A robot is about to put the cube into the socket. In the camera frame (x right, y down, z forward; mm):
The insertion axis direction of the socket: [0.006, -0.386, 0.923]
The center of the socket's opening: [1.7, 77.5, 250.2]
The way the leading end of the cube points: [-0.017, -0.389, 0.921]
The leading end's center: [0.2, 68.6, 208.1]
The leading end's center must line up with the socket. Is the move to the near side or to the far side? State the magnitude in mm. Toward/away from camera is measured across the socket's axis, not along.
24 mm to the far side
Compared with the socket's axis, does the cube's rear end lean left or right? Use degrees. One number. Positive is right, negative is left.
1
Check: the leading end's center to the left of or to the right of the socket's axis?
left
